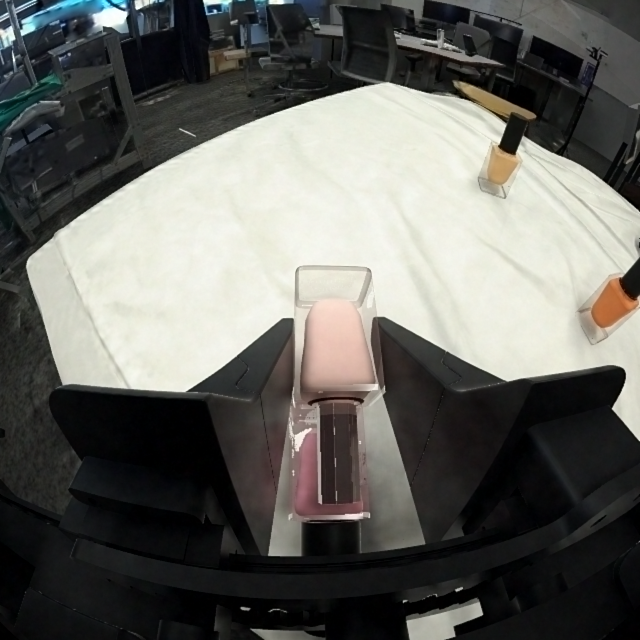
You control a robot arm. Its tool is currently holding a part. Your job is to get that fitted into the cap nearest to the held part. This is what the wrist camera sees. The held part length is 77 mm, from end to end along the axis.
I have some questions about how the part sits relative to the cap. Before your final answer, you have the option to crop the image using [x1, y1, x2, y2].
[230, 360, 420, 550]
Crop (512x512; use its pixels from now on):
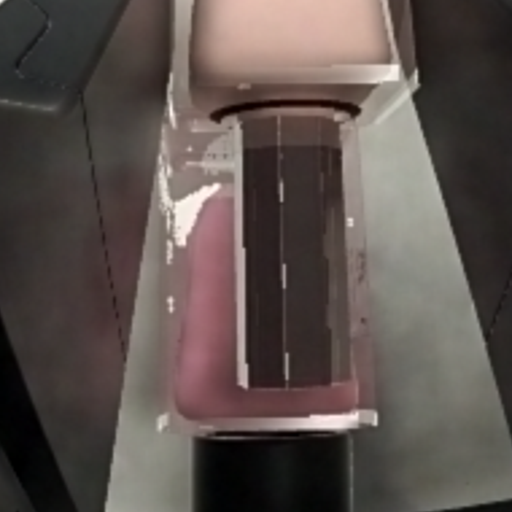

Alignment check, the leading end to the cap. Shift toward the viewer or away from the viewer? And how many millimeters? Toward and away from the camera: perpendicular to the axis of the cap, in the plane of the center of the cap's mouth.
Unclear from this view: somewhere between 23.0 mm toward and 1.0 mm toward. I'd look again from closer, or from another side.

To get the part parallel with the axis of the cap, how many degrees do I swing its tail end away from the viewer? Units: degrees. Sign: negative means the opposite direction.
+7

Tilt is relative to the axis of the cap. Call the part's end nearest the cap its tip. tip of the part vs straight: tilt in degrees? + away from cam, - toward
+7°
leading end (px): (294, 383)
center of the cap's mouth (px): (270, 433)
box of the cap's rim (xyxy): [203, 430, 338, 437]
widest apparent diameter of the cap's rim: 135 px
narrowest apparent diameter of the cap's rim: 7 px
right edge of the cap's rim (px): (338, 431)
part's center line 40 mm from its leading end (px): (283, 51)
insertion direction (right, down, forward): [0.01, 0.83, -0.55]
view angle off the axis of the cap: 87°
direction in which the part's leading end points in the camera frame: [0.02, 0.90, -0.44]
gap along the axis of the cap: 5.6 mm
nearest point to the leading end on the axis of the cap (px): (270, 383)
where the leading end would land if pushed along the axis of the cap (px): (295, 430)
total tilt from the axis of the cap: 7°
